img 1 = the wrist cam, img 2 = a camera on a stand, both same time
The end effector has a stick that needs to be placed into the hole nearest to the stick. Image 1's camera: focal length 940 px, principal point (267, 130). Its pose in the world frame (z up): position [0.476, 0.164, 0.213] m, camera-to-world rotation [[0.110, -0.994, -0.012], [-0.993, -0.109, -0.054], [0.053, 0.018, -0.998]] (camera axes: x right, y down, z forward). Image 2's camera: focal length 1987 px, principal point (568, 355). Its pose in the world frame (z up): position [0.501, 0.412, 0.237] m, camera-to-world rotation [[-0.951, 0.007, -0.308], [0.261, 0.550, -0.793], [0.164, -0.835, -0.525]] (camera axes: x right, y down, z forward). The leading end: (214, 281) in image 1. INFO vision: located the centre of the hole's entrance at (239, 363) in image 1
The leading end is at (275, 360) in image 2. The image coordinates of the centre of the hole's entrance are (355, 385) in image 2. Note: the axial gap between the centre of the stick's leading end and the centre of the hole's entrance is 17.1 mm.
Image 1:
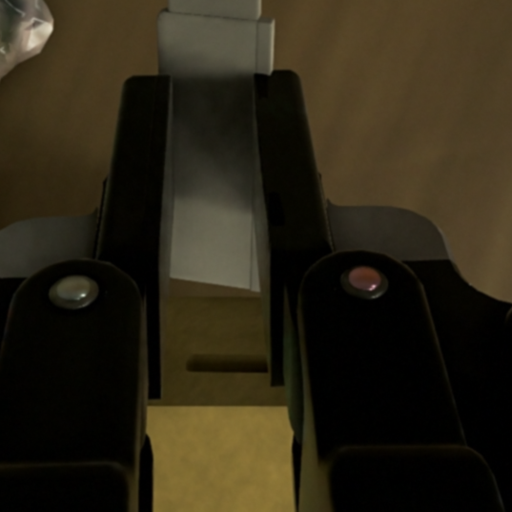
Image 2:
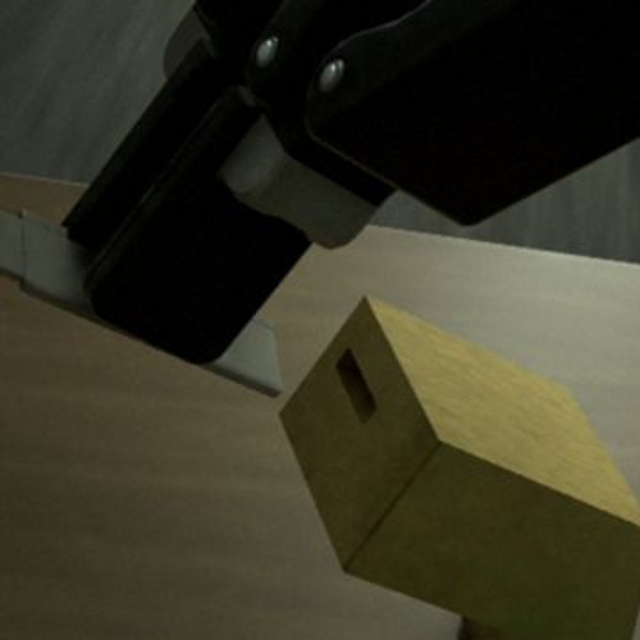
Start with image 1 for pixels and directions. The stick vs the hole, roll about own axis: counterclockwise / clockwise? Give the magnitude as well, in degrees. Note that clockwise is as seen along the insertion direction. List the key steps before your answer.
Across its leading end, its midline runs from (166, 273) to (264, 288)
Matched to the hole, that would run from (164, 281) to (265, 281)
So it's rolled about 13° clockwise
So: 13° clockwise

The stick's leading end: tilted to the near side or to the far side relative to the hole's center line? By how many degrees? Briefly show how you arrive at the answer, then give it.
If it were straight, the stick would be seen about 51° from end-on
It's seen about 50° from end-on
Its back end leans 51 - 50 = 1° to the near side, so its leading end points to the far side
So: 1° to the far side

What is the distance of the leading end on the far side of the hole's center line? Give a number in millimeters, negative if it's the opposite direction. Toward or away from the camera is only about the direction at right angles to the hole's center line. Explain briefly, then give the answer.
Image 1: leading end at (214, 281), hole at (239, 363)
Image 2: leading end at (275, 360), hole at (355, 385)
Let g be the gap along the axis, d the offset away from image 1's camera, and s the offset to the right in image 1
s ≈ -4.3 mm
In image 1 it looks 12.0 mm out along the axis: 0.72 g + 0.69 d + 0.01 s = 12.0
In image 2 it looks 1.4 mm across the axis (down is positive): 0.91 d - 0.42 s = 1.4
Solving: g = 17.2 mm, d = -0.4 mm
So: -0.4

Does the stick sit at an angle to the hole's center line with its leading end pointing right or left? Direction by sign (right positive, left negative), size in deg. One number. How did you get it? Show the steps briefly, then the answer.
Leading end at (214, 281)
30 mm back along its center line: (214, 108)
If it were straight, that would be at (218, 107)
The difference has a component of 3.7 px left
At about 7.37 px/mm, that's 3.7 / 7.37 = 0.5 mm
Its back end leans asin(0.5 / 30) = 1° that way, so its leading end points right
So: 1

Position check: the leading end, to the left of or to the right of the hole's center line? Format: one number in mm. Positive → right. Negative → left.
-4.3

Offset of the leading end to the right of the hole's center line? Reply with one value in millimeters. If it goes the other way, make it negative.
-4.3

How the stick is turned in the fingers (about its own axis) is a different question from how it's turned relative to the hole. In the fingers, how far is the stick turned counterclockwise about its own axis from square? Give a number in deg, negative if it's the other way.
-15

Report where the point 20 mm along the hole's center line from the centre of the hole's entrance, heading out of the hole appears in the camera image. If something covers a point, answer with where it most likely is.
(243, 264)

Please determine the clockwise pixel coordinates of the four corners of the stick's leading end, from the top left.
(168, 269), (265, 283), (262, 293), (164, 278)

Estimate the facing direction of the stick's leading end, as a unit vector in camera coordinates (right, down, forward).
[-0.03, 0.86, 0.51]

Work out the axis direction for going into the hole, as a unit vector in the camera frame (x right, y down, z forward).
[-0.04, 0.87, 0.50]

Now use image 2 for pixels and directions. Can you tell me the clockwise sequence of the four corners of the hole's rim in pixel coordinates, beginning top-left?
(348, 345), (378, 406), (363, 427), (334, 365)

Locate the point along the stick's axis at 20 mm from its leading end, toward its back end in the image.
(164, 312)

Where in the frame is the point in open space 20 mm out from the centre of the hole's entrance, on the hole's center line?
(251, 340)

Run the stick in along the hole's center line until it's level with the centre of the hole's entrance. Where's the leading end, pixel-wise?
(364, 399)

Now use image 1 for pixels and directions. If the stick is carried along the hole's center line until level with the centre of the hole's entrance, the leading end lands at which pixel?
(213, 365)
